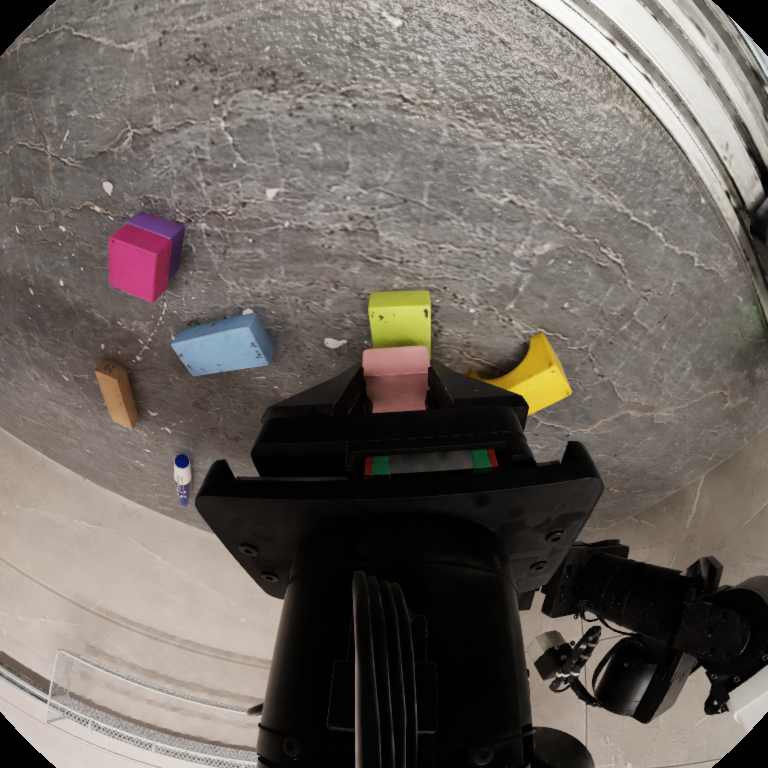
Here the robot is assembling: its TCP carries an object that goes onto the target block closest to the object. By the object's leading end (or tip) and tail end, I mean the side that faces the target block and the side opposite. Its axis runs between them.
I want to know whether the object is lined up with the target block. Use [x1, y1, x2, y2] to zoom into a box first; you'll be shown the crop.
[270, 210, 500, 440]
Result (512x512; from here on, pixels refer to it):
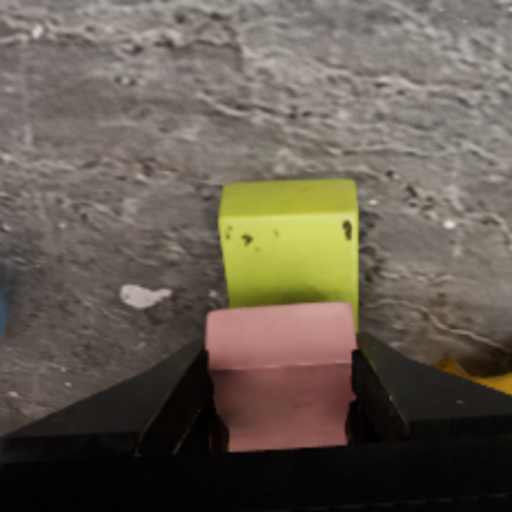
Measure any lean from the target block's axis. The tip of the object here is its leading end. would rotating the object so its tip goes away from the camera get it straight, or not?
yes
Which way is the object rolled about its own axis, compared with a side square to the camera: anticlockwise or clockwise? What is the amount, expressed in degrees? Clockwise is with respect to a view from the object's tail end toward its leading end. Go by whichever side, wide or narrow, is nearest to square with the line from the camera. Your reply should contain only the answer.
Anticlockwise, 1.6°
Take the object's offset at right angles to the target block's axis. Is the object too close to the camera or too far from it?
Too far
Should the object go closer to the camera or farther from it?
Closer
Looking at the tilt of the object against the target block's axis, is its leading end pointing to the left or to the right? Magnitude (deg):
Left, 4.4°
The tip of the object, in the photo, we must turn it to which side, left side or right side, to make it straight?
right
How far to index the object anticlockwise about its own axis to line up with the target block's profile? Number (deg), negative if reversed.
0.2
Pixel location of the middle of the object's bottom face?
[286, 381]
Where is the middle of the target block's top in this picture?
[294, 322]
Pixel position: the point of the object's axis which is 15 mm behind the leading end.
[289, 438]
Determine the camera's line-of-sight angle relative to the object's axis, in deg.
58.5°
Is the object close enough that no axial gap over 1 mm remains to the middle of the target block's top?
No
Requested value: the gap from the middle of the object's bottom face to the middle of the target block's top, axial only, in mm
11 mm
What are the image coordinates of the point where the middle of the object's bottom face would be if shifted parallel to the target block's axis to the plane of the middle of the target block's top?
[288, 349]
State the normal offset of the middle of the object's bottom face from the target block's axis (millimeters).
9 mm
